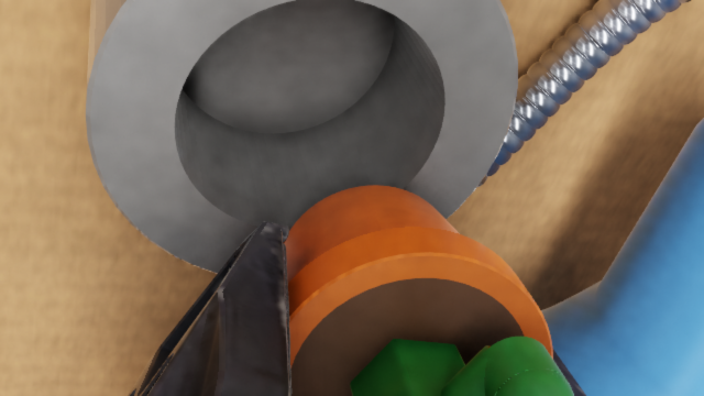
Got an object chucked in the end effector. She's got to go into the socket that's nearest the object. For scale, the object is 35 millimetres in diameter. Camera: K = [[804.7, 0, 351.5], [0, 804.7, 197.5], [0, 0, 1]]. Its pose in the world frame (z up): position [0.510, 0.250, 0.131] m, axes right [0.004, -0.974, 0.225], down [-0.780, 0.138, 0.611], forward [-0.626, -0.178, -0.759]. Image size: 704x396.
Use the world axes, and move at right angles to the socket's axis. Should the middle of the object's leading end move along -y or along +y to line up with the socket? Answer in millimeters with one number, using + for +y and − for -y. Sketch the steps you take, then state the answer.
Move right ≈ -0.4 mm, along [0.26, -0.97, 0.00]
Move farther from the camera ≈ -24.5 mm, along [-0.97, -0.26, 0.00]
y: -0.4 × -0.97 + -24.5 × -0.26 = 6.8 mm
=> 6.8

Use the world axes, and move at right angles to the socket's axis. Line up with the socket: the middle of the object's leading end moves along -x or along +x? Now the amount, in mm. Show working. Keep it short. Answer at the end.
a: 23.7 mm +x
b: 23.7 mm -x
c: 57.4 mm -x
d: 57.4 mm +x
Move right ≈ -0.4 mm, along [0.26, -0.97, 0.00]
Move farther from the camera ≈ -24.5 mm, along [-0.97, -0.26, 0.00]
x: -0.4 × 0.26 + -24.5 × -0.97 = 23.7 mm
=> a

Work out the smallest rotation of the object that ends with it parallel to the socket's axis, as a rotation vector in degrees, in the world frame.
[4, -15, 0]

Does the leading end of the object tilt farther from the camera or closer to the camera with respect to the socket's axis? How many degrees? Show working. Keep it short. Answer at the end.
If it were straight, the object would be seen about 46° from end-on
It's seen about 30° from end-on
Its rear end leans 46 - 30 = 16° closer to the camera, so its leading end points farther from the camera
=> Farther, 16 degrees

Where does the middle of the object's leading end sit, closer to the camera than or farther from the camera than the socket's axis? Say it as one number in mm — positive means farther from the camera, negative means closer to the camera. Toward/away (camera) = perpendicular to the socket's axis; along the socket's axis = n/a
24.5

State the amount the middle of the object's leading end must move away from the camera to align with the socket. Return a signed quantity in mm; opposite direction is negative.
-24.5

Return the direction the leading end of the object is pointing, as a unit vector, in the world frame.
[-0.25, -0.06, -0.96]

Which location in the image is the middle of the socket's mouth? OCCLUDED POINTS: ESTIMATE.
[314, 126]

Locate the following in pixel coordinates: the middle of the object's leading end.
[367, 268]

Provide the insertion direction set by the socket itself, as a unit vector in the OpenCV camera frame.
[-0.23, -0.61, 0.76]

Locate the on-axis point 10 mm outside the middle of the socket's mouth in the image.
[329, 169]

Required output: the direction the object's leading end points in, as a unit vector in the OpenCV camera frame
[-0.16, -0.40, 0.90]

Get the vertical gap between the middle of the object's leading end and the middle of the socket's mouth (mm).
4.3 mm

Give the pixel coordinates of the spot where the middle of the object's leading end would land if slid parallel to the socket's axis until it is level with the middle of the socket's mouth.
[360, 249]
